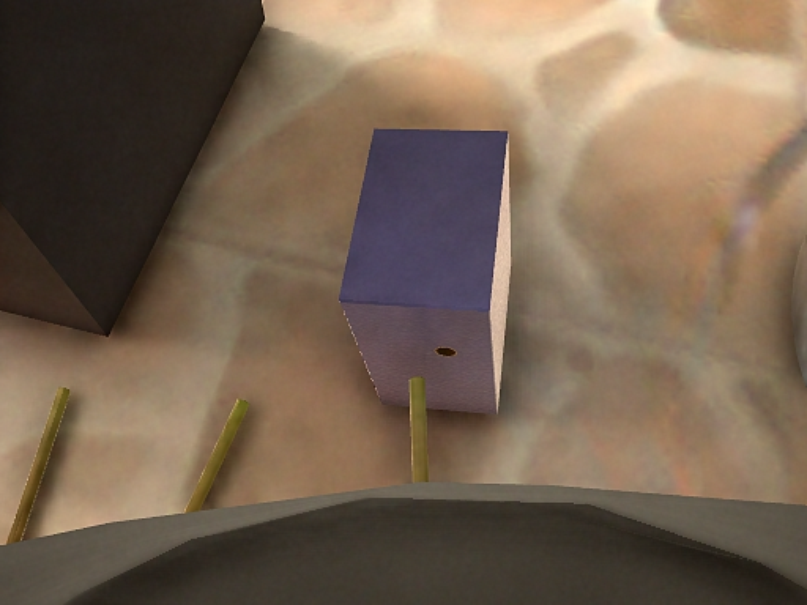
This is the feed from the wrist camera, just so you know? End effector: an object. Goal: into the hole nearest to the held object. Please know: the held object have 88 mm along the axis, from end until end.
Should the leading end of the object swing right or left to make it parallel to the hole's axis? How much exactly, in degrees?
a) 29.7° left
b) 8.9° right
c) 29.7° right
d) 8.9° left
b
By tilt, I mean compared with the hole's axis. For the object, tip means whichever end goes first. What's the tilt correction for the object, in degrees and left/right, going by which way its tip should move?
8.9° right
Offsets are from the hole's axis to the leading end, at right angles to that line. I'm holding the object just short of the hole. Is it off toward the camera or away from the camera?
It's off away from the camera.
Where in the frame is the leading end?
(417, 379)
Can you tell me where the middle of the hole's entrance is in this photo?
(445, 351)
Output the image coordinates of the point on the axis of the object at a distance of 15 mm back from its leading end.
(418, 439)
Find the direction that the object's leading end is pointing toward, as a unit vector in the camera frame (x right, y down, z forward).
[-0.01, -0.88, 0.47]
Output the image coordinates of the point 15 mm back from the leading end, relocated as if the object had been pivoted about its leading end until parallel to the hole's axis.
(408, 438)
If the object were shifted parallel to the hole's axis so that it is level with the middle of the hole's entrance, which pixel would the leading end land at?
(420, 357)
